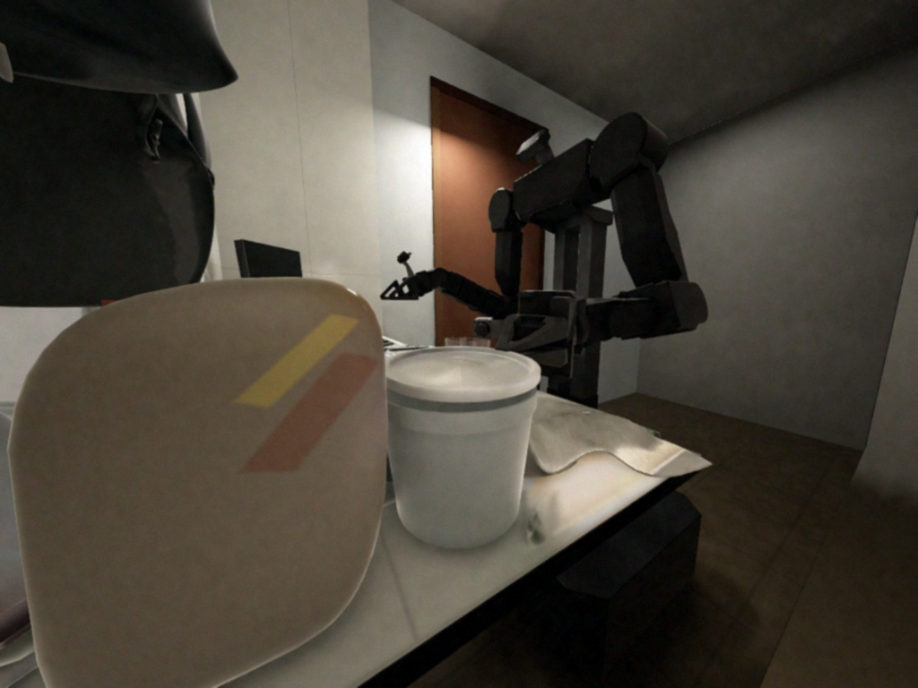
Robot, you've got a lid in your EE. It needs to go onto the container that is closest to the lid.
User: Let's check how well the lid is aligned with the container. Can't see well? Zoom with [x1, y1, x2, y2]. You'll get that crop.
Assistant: [310, 250, 590, 530]
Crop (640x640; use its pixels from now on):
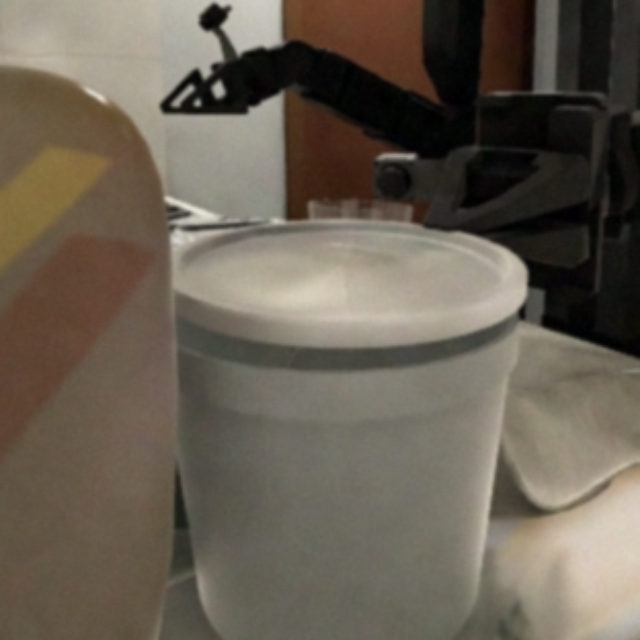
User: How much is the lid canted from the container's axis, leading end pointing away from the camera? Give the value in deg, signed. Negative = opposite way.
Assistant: 4
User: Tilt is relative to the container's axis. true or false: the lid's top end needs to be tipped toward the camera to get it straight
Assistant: false
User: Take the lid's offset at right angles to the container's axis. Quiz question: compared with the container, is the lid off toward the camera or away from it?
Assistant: Away from it
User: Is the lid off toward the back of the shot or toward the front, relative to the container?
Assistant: Toward the back
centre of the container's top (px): [336, 303]
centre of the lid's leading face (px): [342, 275]
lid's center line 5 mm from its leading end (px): [342, 260]
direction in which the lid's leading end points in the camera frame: [0.00, 0.98, 0.20]
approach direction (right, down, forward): [0.01, 0.99, 0.14]
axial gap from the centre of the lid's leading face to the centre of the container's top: 6.9 mm
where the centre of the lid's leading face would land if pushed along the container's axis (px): [342, 294]
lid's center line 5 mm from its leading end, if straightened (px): [342, 260]
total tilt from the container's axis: 4°
